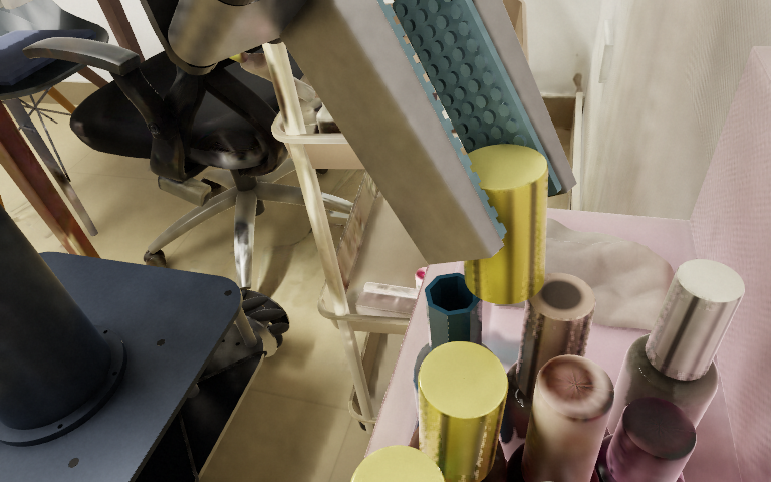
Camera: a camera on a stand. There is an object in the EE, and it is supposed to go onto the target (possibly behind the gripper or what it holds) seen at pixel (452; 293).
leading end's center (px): (503, 277)
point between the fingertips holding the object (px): (495, 212)
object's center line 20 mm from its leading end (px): (502, 217)
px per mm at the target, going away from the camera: 2.7
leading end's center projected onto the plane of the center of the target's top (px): (503, 292)
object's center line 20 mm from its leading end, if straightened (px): (507, 220)
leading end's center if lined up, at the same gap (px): (452, 278)
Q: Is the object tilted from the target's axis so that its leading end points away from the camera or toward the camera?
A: toward
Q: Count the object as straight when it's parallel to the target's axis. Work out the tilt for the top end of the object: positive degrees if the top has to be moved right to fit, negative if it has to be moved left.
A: +3°
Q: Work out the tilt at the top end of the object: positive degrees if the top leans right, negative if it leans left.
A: -3°
